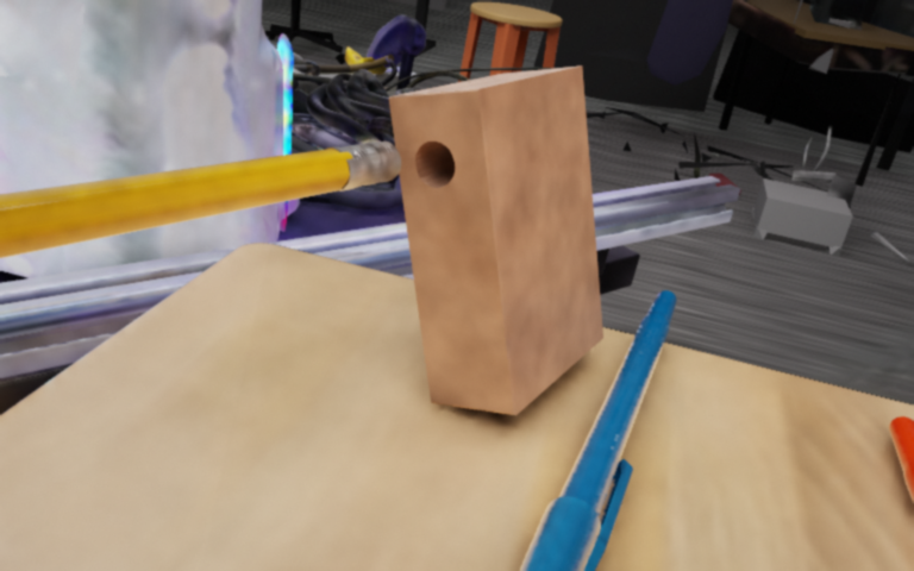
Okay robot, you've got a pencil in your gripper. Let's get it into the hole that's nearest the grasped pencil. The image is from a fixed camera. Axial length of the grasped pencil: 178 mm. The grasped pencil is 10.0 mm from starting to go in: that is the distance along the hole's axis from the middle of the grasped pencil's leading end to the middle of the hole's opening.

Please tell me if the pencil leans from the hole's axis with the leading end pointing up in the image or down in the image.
down

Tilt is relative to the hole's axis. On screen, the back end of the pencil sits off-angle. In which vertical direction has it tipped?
Up

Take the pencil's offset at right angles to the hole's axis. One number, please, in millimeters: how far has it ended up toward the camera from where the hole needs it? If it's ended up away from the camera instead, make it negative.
-4 mm

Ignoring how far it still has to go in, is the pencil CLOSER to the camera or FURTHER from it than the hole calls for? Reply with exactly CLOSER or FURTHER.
FURTHER

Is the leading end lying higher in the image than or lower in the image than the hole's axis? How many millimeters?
higher, 4 mm

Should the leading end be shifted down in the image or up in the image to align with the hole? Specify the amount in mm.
down, 4 mm
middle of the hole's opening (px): (434, 164)
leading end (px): (384, 161)
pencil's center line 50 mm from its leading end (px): (177, 196)
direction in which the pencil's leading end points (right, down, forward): [0.54, -0.22, 0.82]
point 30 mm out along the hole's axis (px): (339, 196)
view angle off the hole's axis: 35 degrees
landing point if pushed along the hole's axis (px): (413, 152)
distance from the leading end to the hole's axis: 5 mm
